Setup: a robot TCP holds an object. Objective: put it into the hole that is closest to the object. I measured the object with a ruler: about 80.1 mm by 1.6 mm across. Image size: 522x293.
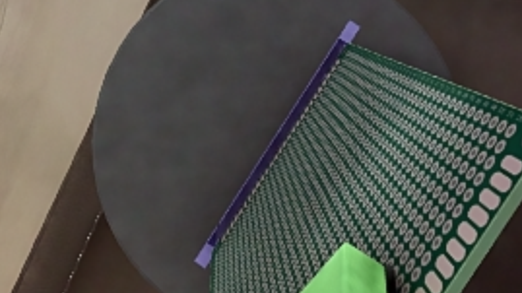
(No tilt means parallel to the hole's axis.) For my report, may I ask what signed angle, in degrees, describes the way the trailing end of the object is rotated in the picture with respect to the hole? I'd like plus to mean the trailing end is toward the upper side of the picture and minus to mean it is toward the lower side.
-7°

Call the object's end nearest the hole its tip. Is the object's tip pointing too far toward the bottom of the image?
No

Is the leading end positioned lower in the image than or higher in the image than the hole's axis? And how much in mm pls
Lower, 0.9 mm

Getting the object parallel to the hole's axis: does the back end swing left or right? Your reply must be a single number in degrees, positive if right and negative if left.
1

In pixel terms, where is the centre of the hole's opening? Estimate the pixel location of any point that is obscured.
[278, 141]

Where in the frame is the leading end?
[281, 149]

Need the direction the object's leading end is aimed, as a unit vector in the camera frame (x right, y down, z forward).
[0.02, -0.02, 1.00]

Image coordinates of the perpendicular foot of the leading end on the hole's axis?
[282, 146]

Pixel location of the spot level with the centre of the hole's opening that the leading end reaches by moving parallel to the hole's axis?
[277, 144]

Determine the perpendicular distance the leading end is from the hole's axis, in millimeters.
1.1 mm
